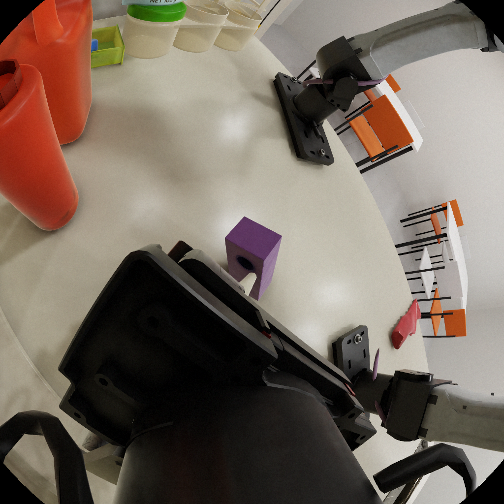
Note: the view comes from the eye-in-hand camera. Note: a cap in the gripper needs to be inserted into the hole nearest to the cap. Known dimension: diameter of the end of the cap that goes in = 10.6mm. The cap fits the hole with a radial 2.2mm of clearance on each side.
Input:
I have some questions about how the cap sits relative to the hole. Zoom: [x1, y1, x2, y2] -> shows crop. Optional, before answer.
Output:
[210, 230, 310, 330]
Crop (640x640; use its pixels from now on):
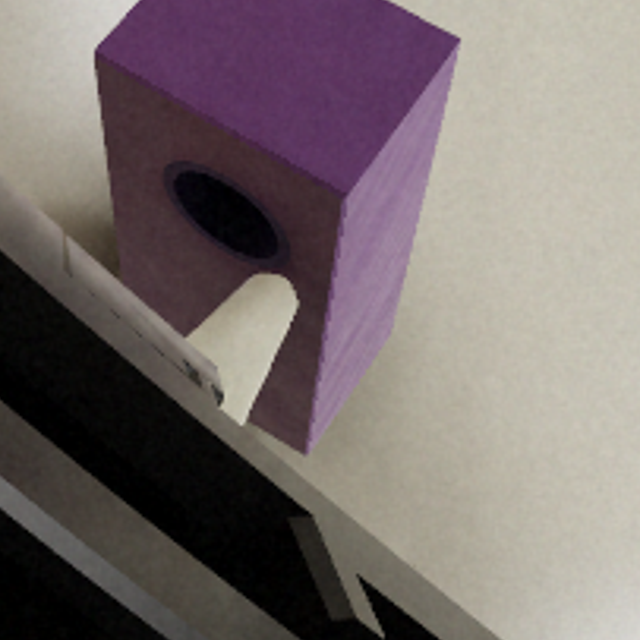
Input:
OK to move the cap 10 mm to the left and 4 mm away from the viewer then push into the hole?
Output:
No. Swing the cap's rear end 16° away from the viewer, pivoting on its leading end. Then make that move, and push it straight in.
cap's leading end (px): (280, 284)
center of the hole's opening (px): (225, 215)
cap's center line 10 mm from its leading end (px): (239, 340)
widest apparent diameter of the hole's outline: 126 px
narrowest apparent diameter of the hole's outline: 51 px
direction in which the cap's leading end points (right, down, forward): [0.45, -0.56, 0.69]
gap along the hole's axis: 4 mm
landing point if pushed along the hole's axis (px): (300, 256)
